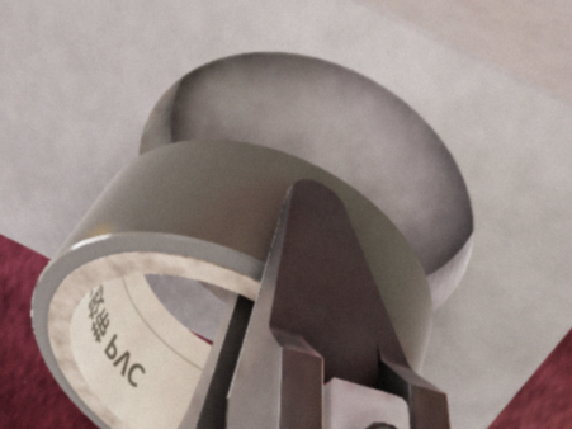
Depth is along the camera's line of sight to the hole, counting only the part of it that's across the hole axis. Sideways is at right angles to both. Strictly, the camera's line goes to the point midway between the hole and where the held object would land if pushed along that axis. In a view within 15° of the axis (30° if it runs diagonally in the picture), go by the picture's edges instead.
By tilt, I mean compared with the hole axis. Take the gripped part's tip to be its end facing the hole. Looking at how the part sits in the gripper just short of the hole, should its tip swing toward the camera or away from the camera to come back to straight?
Its tip should swing 4° away from the camera.

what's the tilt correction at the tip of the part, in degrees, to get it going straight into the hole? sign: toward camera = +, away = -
-4°

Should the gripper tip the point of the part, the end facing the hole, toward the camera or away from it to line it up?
Away from it

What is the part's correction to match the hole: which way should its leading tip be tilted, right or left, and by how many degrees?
Right, 2 degrees

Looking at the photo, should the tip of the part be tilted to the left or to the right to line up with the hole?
To the right.

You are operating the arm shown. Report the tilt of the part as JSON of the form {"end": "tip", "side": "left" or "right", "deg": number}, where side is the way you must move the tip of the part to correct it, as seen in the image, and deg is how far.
{"end": "tip", "side": "right", "deg": 2}

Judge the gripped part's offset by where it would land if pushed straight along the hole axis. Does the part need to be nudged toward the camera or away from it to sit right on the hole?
Toward it
